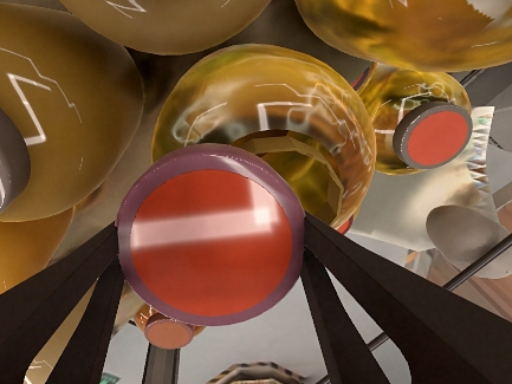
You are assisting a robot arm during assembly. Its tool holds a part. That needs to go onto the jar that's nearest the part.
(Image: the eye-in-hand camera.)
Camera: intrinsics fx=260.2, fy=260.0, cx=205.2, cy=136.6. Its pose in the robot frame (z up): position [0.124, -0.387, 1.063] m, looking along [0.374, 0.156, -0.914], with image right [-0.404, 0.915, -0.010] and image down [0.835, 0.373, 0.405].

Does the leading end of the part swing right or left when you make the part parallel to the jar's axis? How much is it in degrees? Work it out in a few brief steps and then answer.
Leading end at (210, 225)
10 mm back along its center line: (210, 239)
If it were straight, that would be at (210, 244)
The difference has a component of 1.2 px right
At about 2.56 px/mm, that's 1.2 / 2.56 = 0.5 mm
Its rear end leans asin(0.5 / 10) = 3° that way, so its leading end points left
Answer: 3° right
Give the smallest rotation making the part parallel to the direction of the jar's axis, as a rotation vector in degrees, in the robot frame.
[-5, 12, 0]
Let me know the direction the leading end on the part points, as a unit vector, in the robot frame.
[0.21, 0.09, -0.97]
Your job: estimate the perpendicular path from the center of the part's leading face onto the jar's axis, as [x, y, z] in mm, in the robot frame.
[-12.7, 27.2, 0.0]
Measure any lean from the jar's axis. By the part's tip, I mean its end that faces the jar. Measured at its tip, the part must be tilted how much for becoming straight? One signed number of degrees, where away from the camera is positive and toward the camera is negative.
-13°
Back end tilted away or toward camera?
toward
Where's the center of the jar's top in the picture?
(275, 207)
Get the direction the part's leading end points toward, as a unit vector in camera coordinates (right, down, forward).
[0.01, -0.18, 0.98]
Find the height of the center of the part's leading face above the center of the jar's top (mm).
11.6
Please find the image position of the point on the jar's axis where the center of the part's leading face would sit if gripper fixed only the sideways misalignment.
(281, 225)
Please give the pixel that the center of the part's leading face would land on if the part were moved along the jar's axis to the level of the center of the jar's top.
(210, 208)
